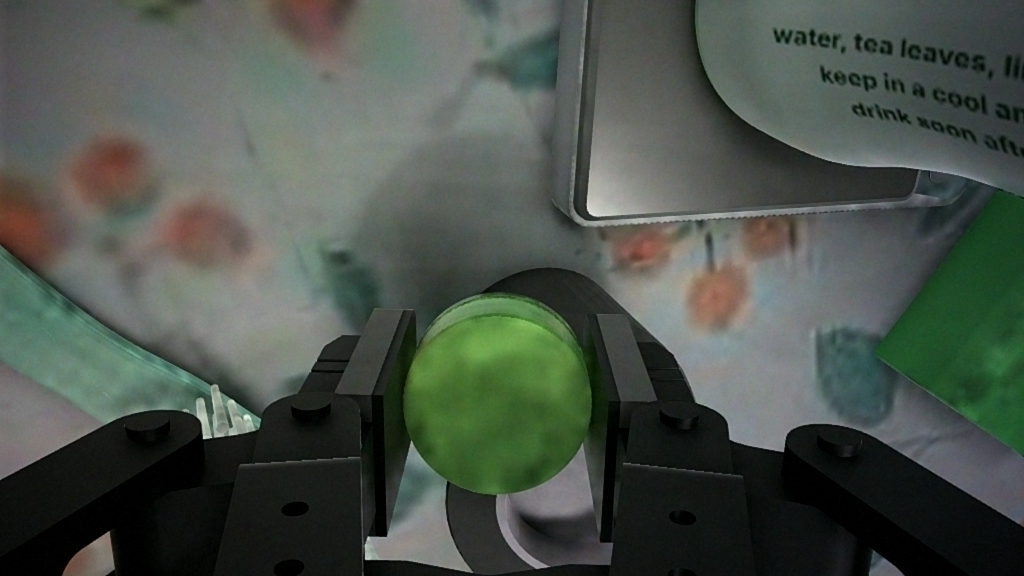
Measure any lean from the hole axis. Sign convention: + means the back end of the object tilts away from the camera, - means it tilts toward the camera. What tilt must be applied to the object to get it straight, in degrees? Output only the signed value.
+10.3

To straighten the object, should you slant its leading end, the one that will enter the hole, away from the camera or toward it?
toward

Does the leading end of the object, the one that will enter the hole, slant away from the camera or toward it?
away

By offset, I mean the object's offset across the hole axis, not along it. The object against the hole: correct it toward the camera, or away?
away

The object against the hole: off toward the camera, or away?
toward the camera

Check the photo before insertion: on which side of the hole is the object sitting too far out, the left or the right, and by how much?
The left, 14.8 mm

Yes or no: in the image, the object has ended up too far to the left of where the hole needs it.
Yes
